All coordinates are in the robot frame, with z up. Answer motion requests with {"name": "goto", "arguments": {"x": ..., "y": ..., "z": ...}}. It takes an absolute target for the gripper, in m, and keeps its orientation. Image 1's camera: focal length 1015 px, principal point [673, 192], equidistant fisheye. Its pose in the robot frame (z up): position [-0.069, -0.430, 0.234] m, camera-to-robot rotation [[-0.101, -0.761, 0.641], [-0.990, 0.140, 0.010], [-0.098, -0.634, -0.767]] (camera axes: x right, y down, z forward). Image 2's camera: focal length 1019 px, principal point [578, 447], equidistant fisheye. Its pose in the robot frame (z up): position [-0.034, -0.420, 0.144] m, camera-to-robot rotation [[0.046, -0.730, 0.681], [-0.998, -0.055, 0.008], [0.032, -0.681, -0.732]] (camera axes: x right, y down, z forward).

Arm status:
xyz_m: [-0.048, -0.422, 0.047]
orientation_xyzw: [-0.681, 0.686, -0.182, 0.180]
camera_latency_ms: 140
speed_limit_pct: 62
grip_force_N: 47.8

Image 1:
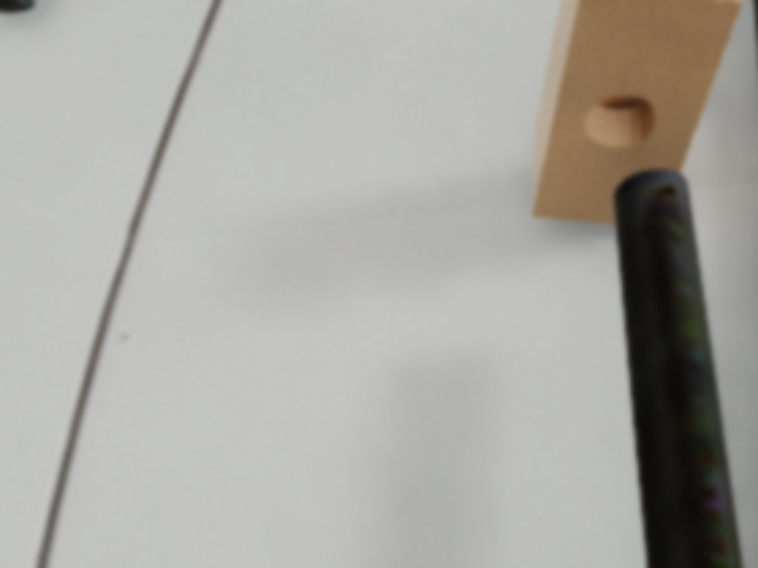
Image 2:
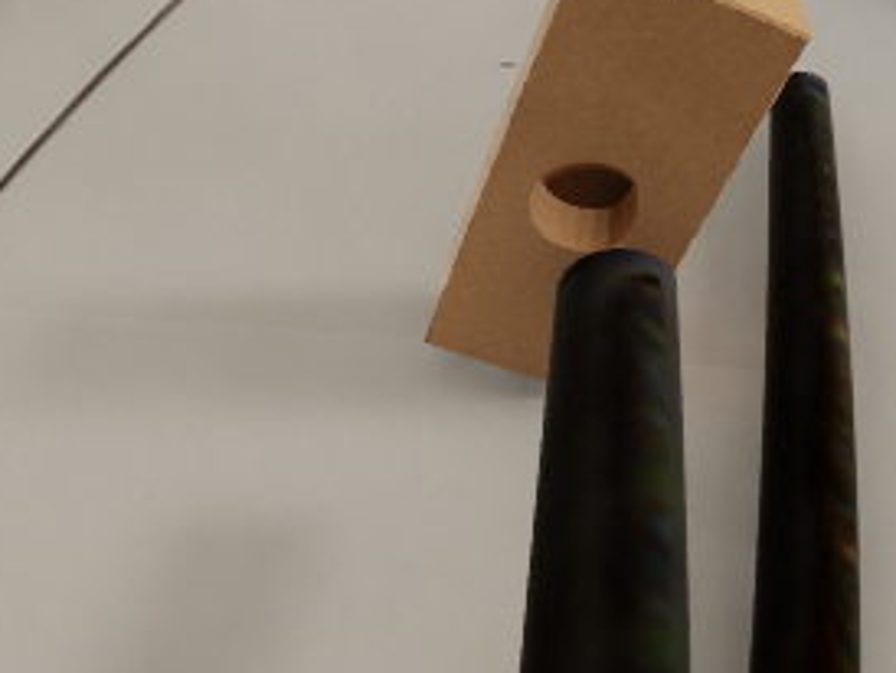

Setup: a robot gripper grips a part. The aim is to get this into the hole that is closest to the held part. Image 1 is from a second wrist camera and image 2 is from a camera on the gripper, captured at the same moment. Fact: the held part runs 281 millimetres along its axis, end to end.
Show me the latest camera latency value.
140 ms
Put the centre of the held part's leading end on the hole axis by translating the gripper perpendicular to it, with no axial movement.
{"name": "goto", "arguments": {"x": -0.048, "y": -0.415, "z": 0.044}}
